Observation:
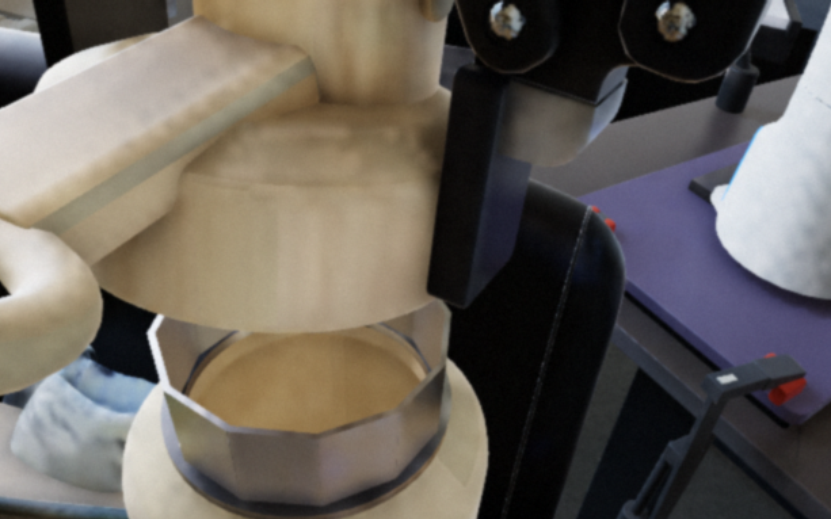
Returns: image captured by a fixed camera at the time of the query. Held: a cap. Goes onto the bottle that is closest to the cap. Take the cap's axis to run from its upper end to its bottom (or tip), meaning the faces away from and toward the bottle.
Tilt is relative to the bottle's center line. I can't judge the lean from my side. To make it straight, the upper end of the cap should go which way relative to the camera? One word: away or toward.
toward

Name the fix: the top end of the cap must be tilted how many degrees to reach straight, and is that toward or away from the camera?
8 degrees toward the camera

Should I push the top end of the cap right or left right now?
Left

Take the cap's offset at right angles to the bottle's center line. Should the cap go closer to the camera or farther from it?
Farther

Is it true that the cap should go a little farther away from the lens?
Yes

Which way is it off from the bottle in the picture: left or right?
Left
